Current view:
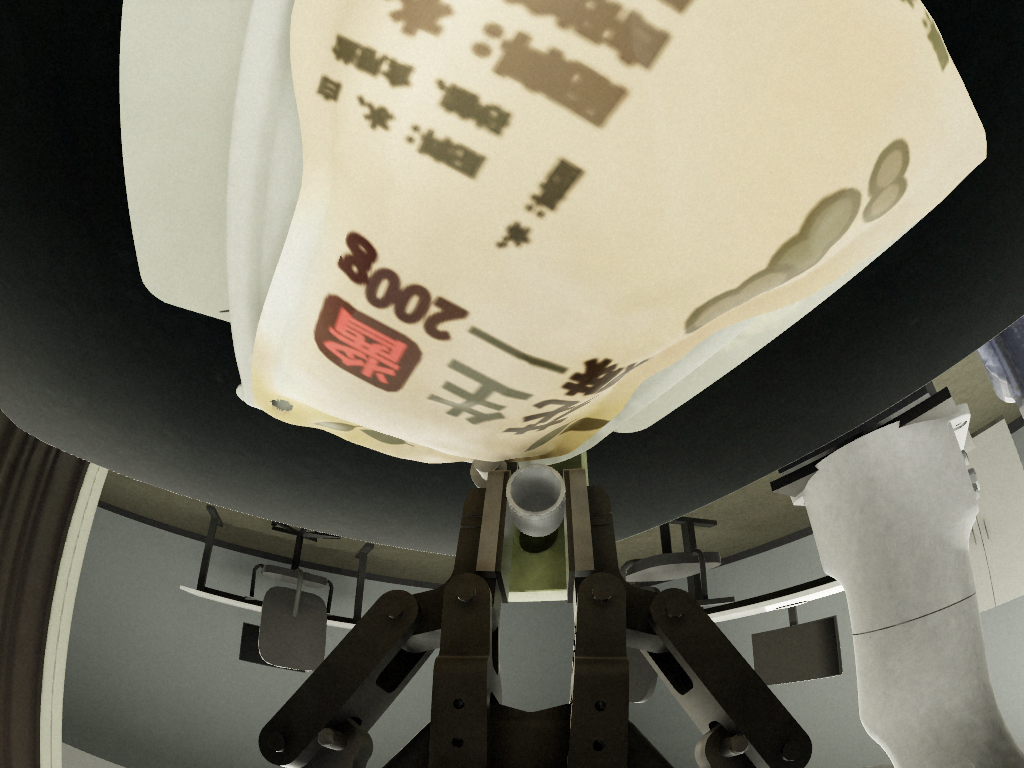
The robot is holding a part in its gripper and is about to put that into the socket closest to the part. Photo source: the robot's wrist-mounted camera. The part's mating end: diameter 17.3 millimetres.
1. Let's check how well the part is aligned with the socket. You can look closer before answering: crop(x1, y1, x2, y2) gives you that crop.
crop(480, 450, 630, 600)
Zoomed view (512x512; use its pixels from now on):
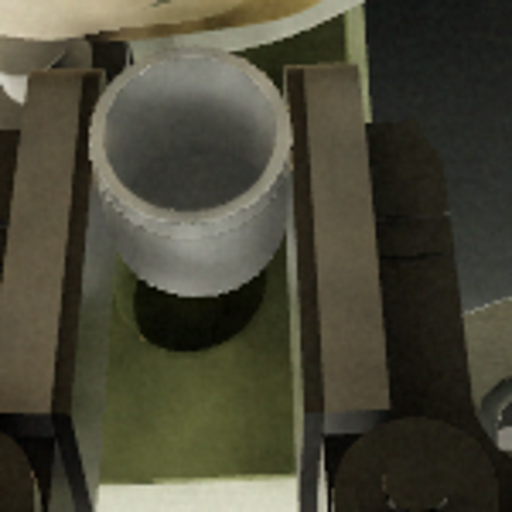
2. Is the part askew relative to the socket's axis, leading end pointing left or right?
Left
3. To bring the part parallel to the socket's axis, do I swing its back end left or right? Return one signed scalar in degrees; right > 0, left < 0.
-8.2
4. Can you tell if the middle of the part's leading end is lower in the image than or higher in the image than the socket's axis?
Lower
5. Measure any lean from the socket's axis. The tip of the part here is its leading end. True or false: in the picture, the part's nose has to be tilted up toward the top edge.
True
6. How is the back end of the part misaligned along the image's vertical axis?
Tilted up
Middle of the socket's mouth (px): (189, 276)
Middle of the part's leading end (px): (198, 219)
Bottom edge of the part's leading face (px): (200, 301)
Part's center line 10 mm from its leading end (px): (194, 176)
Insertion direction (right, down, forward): [0.23, 0.54, 0.81]
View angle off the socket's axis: 18.5°
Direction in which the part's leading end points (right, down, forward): [0.09, 0.64, 0.76]
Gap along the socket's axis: 30 mm
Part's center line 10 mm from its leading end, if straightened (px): (178, 187)
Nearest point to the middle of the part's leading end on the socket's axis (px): (131, 197)
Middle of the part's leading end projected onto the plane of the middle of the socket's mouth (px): (246, 295)
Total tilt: 10.2°
